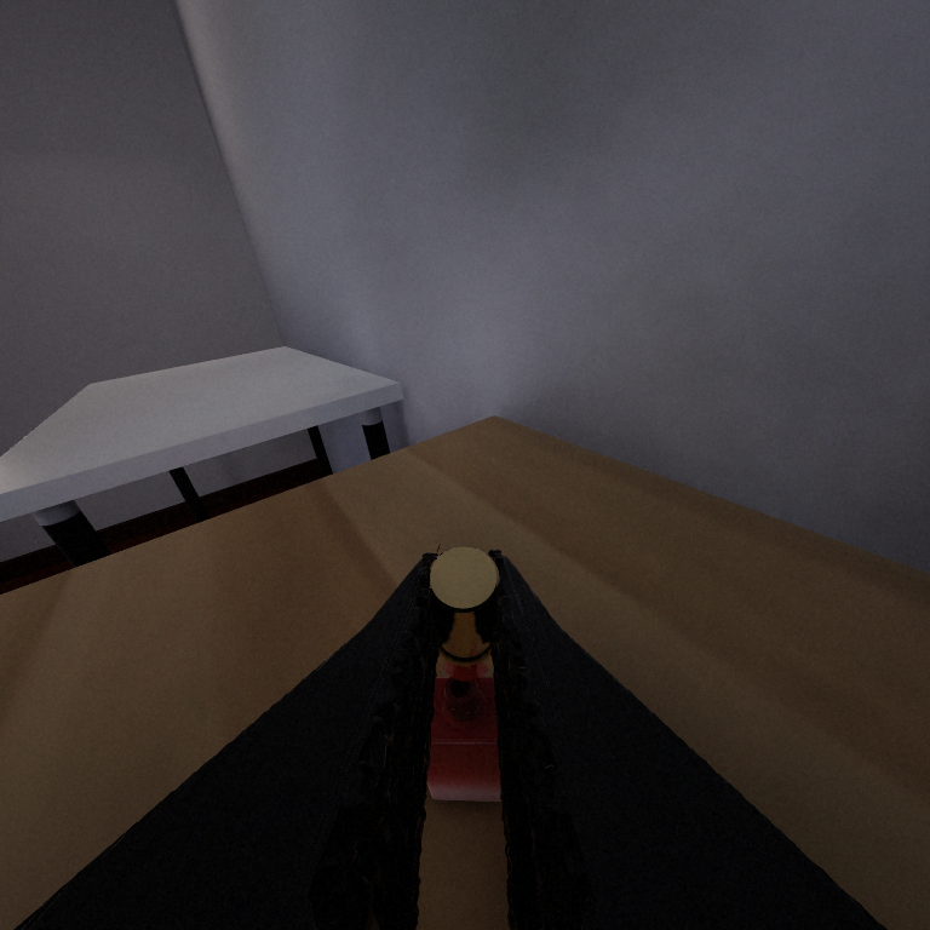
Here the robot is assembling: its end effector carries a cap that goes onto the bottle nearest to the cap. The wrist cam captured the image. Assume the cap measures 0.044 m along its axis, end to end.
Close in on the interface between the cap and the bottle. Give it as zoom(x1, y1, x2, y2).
zoom(310, 500, 580, 770)
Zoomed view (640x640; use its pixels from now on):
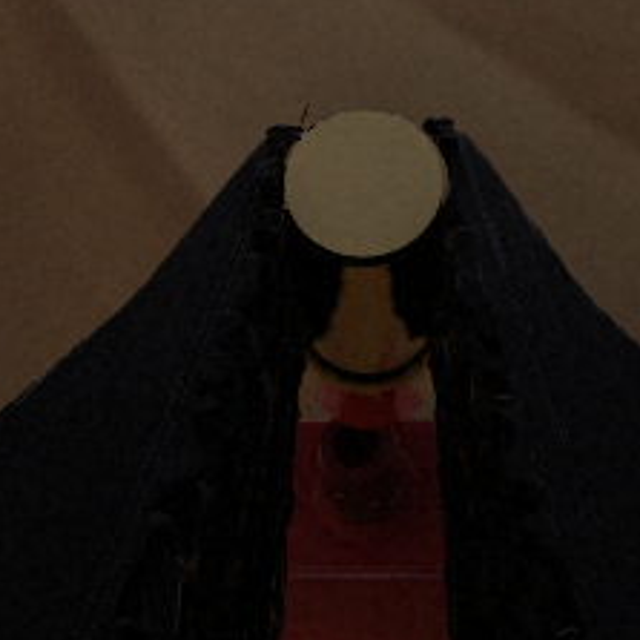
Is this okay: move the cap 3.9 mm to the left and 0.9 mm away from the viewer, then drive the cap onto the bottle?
Not yet. Tilt the cap's top 2.1 deg to the left and 18.5 deg away from the viewer, pivoting on its bottom. Then make that move, and push it straight on.
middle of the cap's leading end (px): [370, 351]
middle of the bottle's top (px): [356, 443]
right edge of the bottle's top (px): [394, 433]
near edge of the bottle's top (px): [363, 482]
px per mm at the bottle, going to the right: 7.5
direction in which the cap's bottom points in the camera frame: [0.02, 0.70, 0.71]
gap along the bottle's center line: 18.7 mm
